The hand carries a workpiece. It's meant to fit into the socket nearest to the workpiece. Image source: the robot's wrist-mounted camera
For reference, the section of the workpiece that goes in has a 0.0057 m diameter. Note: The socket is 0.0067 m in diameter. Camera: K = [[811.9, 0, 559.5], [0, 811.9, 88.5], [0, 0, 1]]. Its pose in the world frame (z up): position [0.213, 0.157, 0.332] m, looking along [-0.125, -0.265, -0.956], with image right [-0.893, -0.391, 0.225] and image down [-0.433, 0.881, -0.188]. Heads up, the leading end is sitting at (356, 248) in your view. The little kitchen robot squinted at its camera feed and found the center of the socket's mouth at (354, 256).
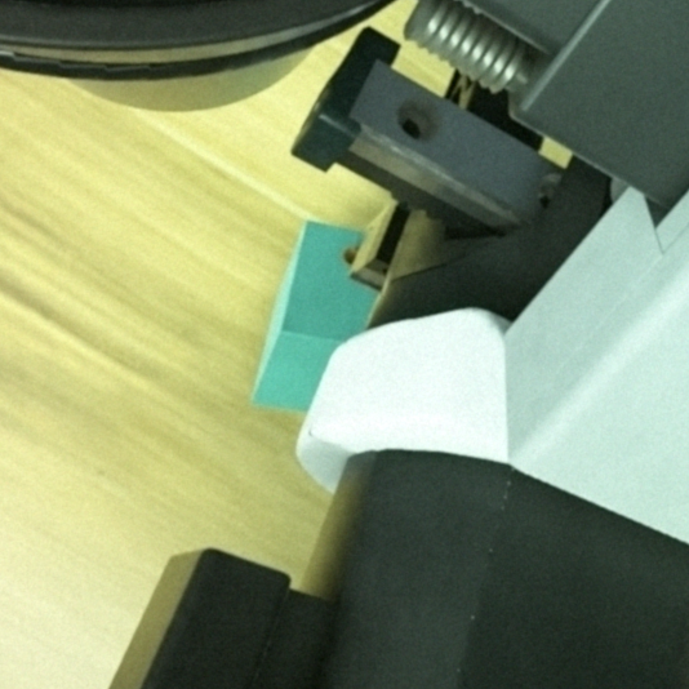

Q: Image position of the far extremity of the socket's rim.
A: (357, 248)
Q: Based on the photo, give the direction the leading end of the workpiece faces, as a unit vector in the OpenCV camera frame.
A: [-0.58, 0.51, 0.64]
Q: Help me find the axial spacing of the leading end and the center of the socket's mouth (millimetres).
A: 4.0
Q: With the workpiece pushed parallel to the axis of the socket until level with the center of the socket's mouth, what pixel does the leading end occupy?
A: (353, 254)
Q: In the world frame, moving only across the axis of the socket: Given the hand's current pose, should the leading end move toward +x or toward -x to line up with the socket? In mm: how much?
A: 0.4 mm -x
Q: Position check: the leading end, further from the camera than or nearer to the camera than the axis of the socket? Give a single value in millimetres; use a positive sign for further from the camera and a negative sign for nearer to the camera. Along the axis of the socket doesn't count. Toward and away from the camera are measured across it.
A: 0.5
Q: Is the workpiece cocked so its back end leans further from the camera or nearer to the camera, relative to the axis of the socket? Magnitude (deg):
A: Can't tell exactly from this view: somewhere between 19° nearer and 11° further. I'd look again from closer, or from another side.
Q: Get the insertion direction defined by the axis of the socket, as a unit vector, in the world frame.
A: [0.00, 0.57, -0.82]
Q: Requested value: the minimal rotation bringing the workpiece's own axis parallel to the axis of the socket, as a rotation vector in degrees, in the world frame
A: [3, 10, 7]
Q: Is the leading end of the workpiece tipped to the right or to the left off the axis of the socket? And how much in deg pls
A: Can't tell exactly from this view: probably between 18° left and 13° right. A closer look or another angle would help.
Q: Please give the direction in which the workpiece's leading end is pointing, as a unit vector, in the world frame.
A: [0.21, 0.51, -0.83]
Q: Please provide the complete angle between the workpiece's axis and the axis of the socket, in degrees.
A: 13
